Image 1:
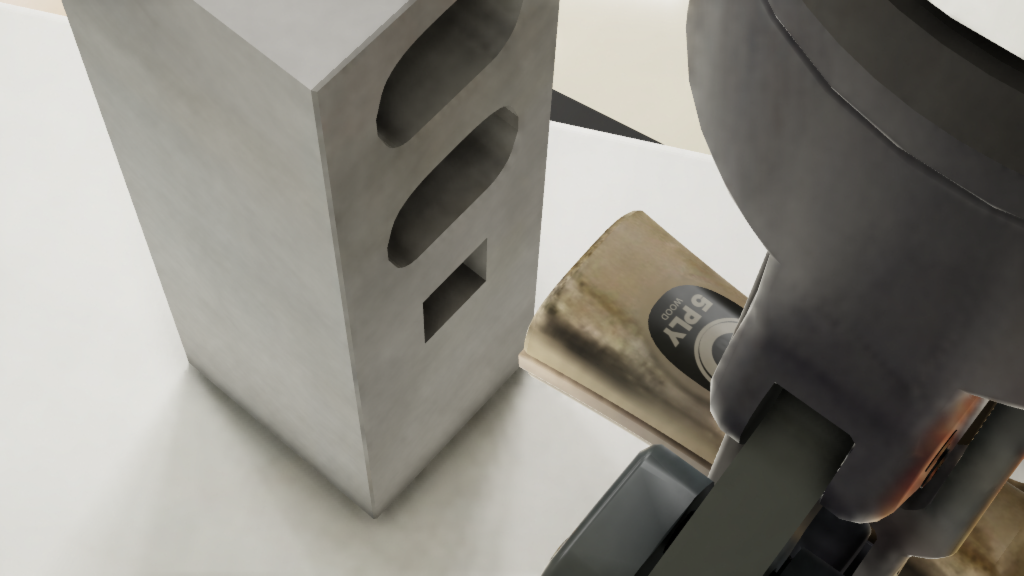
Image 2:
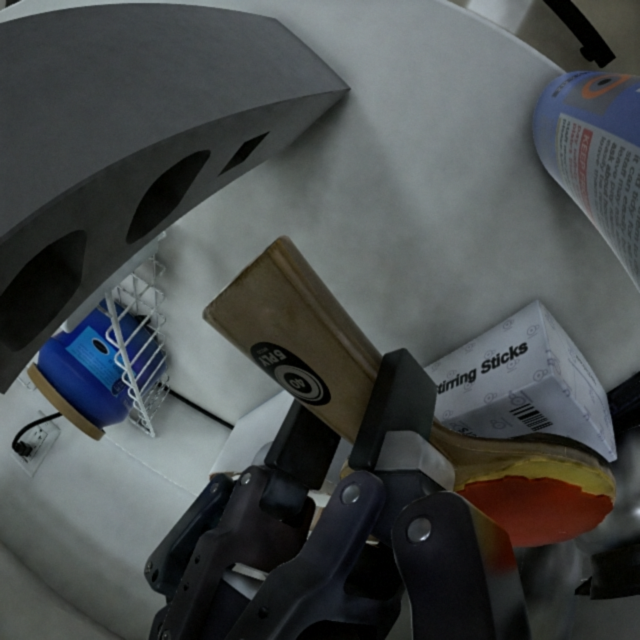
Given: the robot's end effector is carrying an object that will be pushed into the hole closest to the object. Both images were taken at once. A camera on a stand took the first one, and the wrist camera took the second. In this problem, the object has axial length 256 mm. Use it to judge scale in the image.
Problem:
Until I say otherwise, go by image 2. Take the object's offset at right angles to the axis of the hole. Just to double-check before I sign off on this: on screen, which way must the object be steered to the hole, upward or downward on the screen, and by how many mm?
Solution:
Upward, 1 mm
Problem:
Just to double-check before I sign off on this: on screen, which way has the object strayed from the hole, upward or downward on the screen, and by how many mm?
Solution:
Downward, 1 mm
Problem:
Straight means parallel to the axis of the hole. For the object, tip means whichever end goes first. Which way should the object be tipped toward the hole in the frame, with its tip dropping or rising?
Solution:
dropping
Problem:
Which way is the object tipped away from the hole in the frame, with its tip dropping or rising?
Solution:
rising
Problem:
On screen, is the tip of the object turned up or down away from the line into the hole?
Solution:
up
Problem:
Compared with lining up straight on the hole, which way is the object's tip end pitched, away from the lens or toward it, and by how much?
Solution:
Away from the lens, 2°
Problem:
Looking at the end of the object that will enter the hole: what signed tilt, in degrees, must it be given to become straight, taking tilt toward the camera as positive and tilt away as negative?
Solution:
2°
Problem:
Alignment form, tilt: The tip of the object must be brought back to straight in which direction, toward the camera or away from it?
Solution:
The tip must be brought back 2° toward the camera.
